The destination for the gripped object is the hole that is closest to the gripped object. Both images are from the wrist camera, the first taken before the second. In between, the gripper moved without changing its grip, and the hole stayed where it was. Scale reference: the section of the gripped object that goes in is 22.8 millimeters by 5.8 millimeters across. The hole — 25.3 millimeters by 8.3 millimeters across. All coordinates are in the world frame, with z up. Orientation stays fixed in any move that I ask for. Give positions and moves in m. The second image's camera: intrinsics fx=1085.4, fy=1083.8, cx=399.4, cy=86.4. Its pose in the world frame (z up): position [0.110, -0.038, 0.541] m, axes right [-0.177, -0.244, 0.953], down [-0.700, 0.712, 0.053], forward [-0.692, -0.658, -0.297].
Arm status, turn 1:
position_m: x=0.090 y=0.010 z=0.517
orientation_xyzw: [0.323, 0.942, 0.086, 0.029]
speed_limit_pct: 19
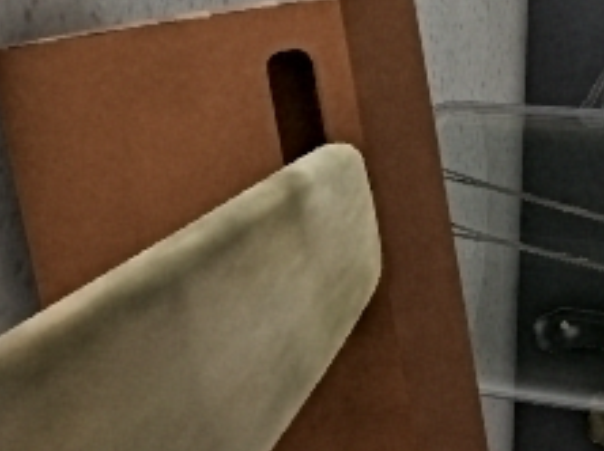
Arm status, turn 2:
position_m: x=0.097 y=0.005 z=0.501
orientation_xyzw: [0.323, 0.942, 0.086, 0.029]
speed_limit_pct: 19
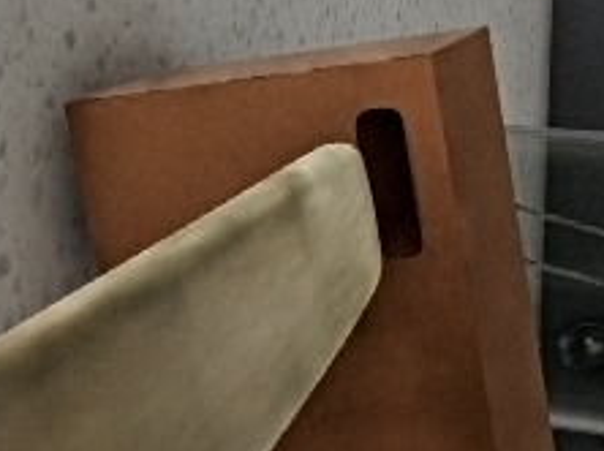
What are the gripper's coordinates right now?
x=0.097 y=0.005 z=0.501

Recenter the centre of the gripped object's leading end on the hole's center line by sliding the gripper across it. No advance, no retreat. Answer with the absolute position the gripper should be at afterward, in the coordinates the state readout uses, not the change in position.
x=0.096 y=0.005 z=0.500

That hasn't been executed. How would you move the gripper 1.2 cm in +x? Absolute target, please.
x=0.109 y=0.005 z=0.501
